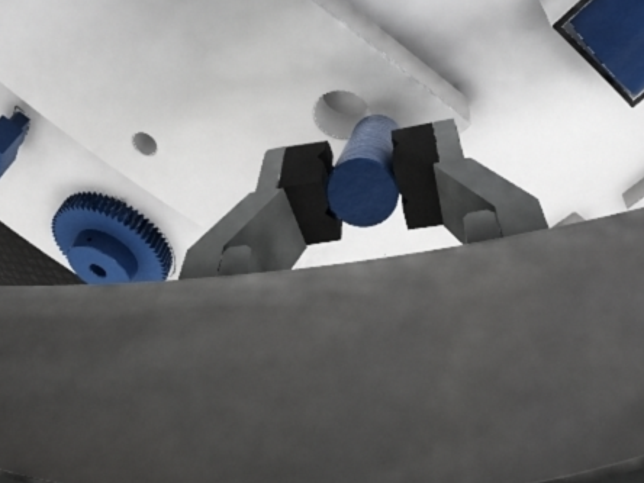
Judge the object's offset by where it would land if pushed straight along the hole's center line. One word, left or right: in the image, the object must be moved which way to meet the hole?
left

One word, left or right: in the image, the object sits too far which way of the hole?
right

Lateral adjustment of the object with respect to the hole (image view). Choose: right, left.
Left

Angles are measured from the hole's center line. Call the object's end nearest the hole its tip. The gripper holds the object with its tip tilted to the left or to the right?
The tip is tilted to the right.

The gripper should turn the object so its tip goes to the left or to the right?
So the tip goes to the left.

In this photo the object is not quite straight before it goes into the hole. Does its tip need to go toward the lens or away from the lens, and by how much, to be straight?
Toward the lens, 23°

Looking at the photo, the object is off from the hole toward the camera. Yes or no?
No

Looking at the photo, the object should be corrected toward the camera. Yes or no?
Yes

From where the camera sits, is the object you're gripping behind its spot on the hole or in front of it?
Behind
